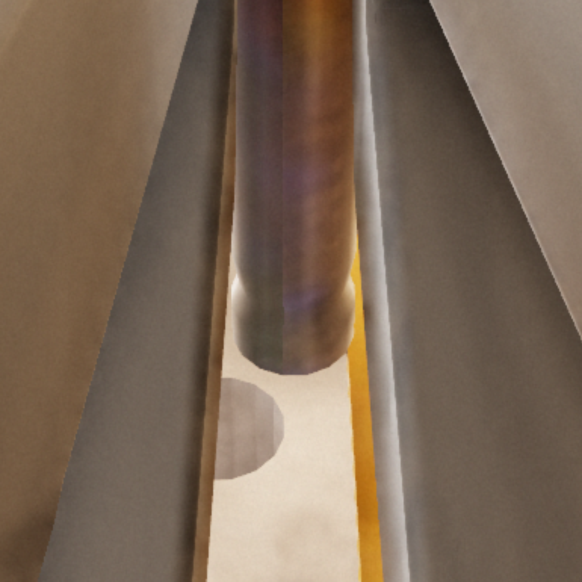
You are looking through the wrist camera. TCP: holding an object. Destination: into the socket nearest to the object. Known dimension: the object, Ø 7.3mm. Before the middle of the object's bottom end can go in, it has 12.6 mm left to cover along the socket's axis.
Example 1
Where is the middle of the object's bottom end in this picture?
(293, 334)
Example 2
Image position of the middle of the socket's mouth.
(217, 427)
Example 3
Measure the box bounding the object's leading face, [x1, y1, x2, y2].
[232, 288, 353, 382]
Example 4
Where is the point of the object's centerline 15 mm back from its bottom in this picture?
(293, 163)
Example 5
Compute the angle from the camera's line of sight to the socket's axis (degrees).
39
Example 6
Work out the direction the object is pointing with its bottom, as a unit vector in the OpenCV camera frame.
[-0.10, 0.62, 0.78]
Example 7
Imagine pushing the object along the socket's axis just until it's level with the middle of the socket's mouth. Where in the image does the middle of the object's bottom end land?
(293, 462)
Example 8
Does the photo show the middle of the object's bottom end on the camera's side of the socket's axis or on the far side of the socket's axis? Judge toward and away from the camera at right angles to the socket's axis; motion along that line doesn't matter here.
Camera's side
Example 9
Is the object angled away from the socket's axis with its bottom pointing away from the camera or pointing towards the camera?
Away
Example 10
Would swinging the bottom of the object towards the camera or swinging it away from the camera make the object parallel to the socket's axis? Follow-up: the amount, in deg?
3° towards
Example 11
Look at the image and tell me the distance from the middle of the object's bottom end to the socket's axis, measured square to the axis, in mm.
5.8
